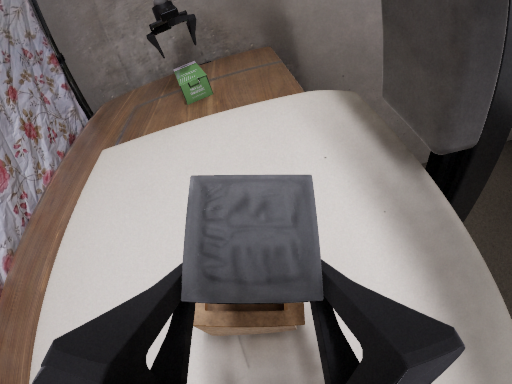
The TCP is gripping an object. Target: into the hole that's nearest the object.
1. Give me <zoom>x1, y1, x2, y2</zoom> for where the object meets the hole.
<zoom>170, 190, 320, 340</zoom>
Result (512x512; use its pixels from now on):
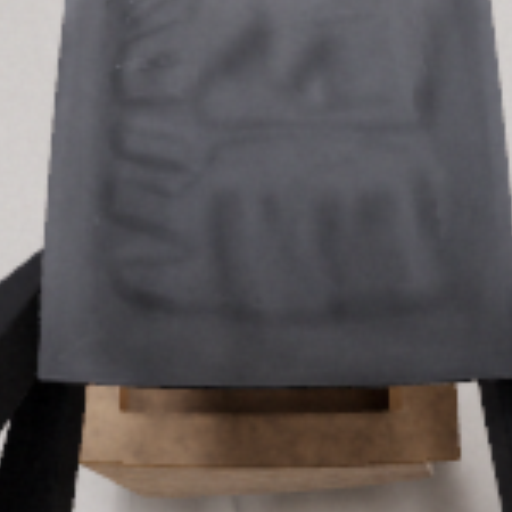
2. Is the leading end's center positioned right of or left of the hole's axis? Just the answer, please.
right
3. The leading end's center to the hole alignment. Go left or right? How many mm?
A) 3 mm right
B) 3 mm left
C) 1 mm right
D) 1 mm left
B
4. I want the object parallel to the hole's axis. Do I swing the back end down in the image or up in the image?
up
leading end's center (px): (280, 236)
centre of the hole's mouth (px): (259, 279)
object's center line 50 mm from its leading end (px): (278, 159)
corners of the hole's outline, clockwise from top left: (129, 150), (387, 152), (402, 410), (118, 411)
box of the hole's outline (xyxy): [118, 150, 402, 411]
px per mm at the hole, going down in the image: 4.6
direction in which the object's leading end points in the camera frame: [-0.01, 0.43, 0.90]
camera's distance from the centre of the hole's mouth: 18.5 cm
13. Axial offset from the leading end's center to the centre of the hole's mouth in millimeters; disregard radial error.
Unclear when looking along the axis: probably 25 to 45 mm. A side view would help.
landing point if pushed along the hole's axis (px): (272, 277)
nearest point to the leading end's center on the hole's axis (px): (265, 237)
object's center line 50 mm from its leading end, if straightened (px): (301, 128)
